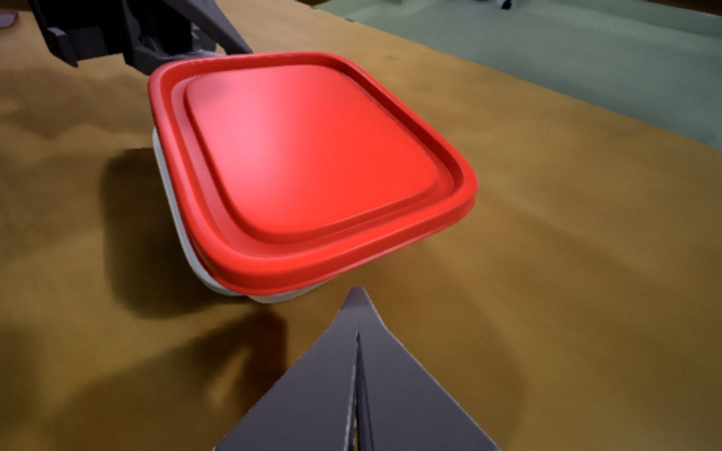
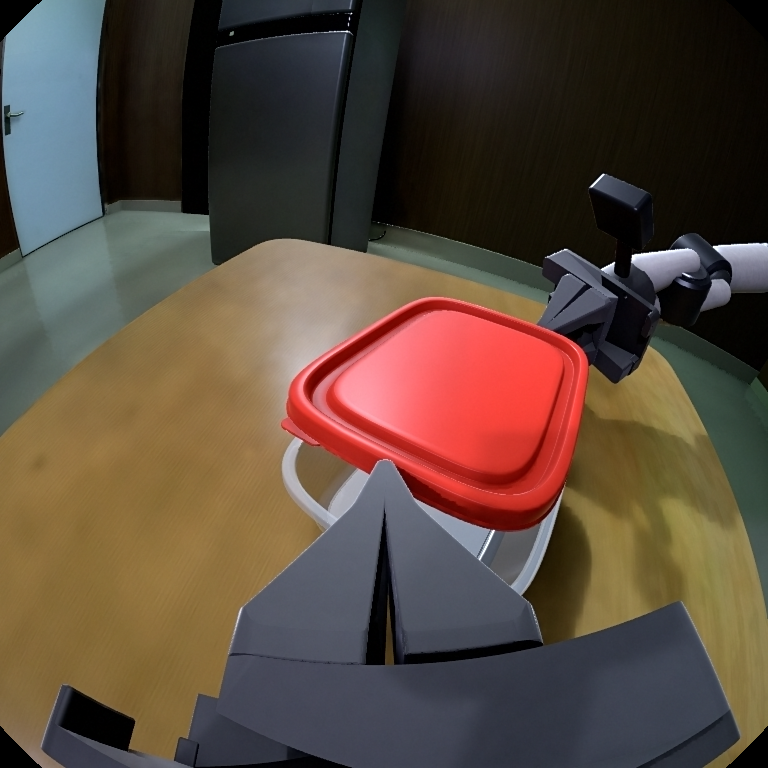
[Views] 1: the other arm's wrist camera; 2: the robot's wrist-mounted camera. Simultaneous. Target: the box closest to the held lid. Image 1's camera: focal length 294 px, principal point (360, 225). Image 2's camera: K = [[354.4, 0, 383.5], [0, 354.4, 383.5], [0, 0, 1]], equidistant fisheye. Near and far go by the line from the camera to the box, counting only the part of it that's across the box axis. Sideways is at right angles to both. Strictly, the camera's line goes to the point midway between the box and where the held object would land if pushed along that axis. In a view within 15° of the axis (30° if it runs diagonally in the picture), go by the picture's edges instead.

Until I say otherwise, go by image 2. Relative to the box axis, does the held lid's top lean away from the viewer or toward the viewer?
away
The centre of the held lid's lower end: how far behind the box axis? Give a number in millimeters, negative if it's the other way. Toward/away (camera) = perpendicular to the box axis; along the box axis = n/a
+18.5
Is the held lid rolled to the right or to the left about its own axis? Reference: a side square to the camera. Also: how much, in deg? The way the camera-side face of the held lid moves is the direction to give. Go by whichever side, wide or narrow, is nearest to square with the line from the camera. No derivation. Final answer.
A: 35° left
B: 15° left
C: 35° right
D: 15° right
B
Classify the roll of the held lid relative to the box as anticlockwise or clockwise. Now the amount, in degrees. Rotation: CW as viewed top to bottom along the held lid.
1° clockwise
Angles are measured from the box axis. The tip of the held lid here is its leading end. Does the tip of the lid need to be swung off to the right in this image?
No.
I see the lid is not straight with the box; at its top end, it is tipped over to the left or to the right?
It is tipped to the left.
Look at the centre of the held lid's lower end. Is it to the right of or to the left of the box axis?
left
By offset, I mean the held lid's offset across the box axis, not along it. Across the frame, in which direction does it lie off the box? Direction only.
left
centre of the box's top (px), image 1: (277, 150)
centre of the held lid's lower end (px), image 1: (303, 134)
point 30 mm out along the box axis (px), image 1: (264, 99)
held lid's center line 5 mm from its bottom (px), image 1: (303, 125)
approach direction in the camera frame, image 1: [-0.02, 0.62, 0.79]
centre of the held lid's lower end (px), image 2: (464, 378)
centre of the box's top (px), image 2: (459, 432)
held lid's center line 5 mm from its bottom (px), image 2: (466, 370)
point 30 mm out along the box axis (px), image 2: (480, 386)
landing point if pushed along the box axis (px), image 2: (454, 403)
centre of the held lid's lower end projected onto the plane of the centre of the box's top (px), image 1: (307, 162)
